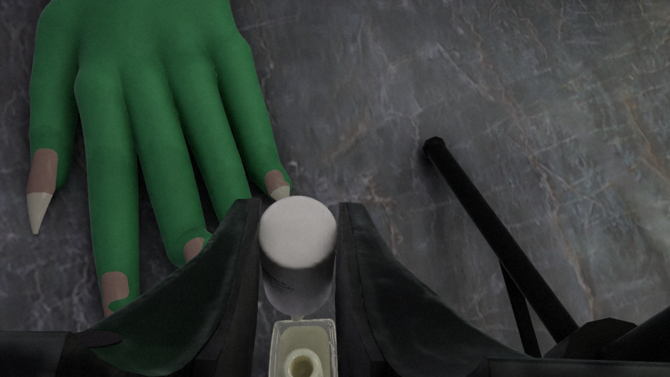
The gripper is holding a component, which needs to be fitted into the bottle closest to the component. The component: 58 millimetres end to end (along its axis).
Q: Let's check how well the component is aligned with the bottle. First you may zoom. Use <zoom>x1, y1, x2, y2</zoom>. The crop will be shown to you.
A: <zoom>220, 247, 350, 377</zoom>
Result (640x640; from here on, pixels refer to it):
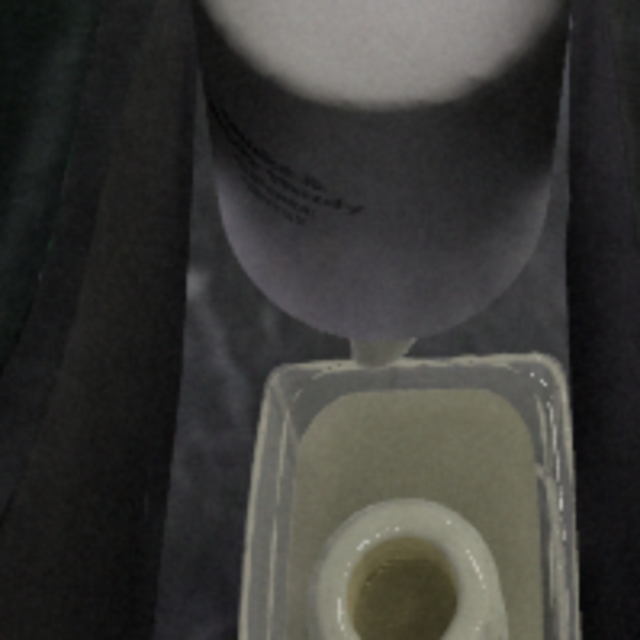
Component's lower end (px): (385, 347)
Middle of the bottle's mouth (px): (403, 595)
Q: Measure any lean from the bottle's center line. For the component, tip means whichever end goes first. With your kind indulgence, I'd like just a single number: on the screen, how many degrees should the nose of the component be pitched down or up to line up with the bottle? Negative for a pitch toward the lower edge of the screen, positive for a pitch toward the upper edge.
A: +2°
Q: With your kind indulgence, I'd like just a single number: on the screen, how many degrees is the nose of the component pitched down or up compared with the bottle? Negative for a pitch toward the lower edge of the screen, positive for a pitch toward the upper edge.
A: -2°
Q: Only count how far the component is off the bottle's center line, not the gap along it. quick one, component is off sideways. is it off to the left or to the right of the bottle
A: to the left
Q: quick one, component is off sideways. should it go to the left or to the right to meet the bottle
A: to the right
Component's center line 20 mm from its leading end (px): (384, 230)
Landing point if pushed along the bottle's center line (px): (391, 433)
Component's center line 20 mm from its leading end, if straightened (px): (378, 243)
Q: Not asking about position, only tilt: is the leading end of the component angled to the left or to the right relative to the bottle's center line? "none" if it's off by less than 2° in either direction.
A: none
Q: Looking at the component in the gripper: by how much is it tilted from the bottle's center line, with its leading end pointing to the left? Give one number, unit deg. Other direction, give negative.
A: 1
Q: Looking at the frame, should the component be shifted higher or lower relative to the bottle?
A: Lower
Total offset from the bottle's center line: 9 mm
